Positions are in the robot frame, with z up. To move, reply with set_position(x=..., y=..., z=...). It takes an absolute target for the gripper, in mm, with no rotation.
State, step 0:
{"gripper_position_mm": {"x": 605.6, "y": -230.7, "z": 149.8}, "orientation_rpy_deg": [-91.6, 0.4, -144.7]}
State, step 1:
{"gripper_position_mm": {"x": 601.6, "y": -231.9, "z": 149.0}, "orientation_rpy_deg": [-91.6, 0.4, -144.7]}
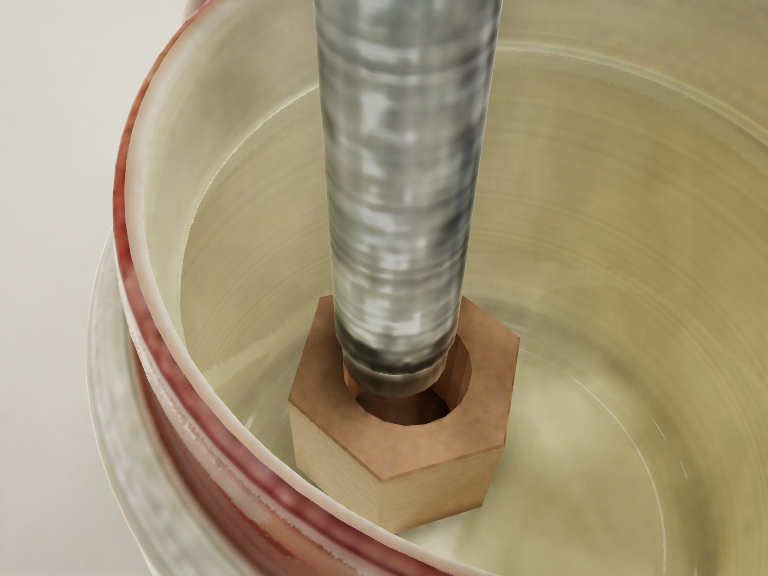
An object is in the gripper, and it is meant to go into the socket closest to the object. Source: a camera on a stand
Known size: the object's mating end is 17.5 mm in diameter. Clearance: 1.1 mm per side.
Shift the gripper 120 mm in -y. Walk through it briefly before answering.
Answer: Now at {"x": 601.6, "y": -231.9, "z": 149.0}
Move by {"x": 0.0, "y": -120.0, "z": 0.0}
x: 601.6 + 0.0 = 601.6
y: -231.9 - 120.0 = -351.9
z: 149.0 + 0.0 = 149.0
Answer: set_position(x=601.6, y=-351.9, z=149.0)

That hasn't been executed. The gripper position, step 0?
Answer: {"x": 605.6, "y": -230.7, "z": 149.8}

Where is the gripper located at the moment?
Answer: {"x": 601.6, "y": -231.9, "z": 149.0}
